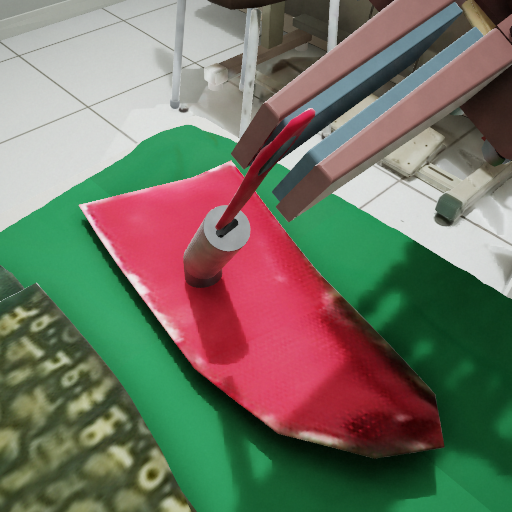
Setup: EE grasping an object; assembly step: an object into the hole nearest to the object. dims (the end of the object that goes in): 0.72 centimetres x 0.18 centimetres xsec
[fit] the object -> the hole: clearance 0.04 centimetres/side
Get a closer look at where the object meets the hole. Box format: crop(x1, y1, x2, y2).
crop(160, 170, 260, 270)
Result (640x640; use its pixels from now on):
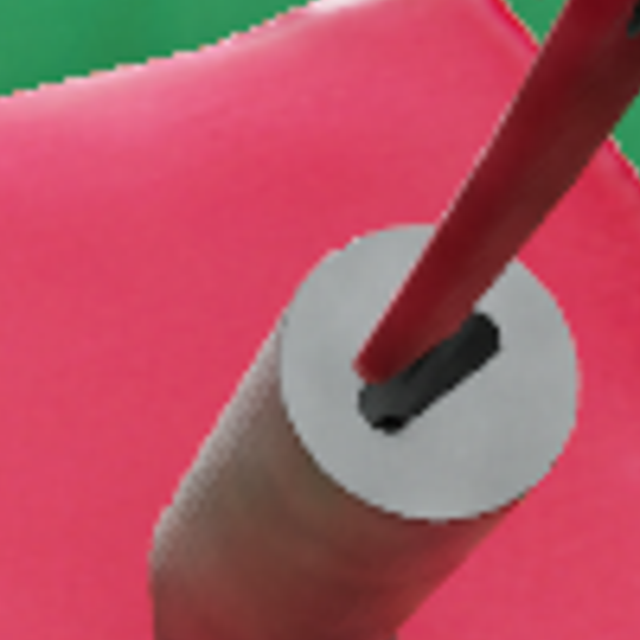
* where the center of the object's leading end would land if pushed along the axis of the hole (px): (355, 413)
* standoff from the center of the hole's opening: 10.5 mm
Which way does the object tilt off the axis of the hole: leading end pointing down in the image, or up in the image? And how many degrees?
0°
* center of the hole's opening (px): (430, 371)
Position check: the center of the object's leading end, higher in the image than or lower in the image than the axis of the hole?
lower
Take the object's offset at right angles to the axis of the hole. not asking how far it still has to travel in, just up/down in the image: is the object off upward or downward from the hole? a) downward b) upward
a
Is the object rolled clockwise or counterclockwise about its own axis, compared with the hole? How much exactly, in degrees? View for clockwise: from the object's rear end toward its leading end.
0°
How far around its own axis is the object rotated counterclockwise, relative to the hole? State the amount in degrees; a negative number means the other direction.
0
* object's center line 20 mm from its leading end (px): (507, 200)
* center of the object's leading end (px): (402, 348)
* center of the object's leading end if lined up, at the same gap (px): (482, 304)
